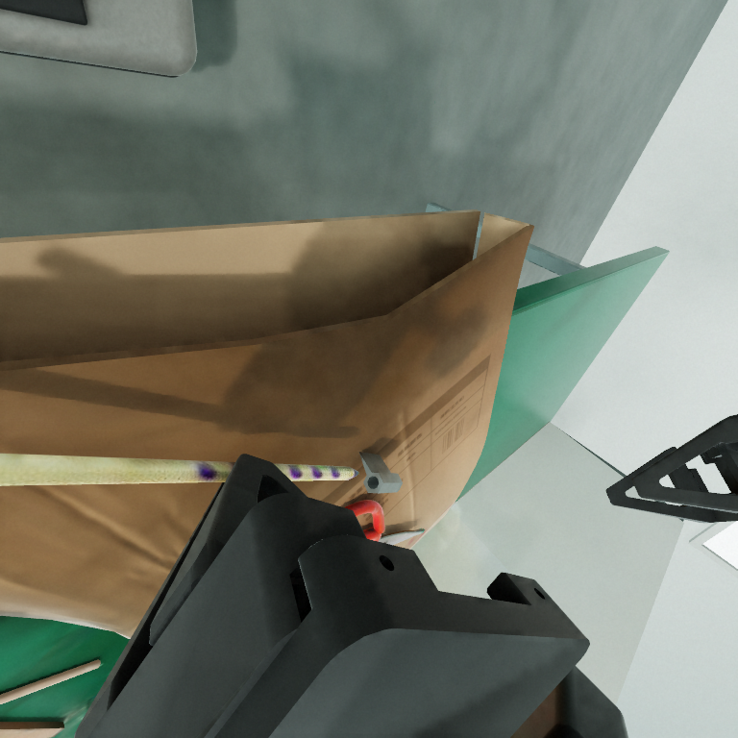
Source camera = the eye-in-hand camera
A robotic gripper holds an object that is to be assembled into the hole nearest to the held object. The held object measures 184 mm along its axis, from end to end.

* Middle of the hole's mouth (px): [373, 482]
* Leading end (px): [358, 473]
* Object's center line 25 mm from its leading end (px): [332, 473]
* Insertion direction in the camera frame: [0.46, 0.27, 0.85]
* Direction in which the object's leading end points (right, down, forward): [0.51, 0.24, 0.83]
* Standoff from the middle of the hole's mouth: 28 mm
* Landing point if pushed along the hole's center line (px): [379, 474]
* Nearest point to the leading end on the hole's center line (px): [351, 482]
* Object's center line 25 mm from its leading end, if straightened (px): [334, 472]
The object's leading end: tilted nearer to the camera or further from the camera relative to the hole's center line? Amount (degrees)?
Nearer, 3°
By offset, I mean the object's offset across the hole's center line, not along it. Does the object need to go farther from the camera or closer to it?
Farther from the camera, by 4 mm.
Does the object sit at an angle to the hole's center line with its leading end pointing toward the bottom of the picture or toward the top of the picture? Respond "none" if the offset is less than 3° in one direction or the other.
none
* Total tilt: 3°
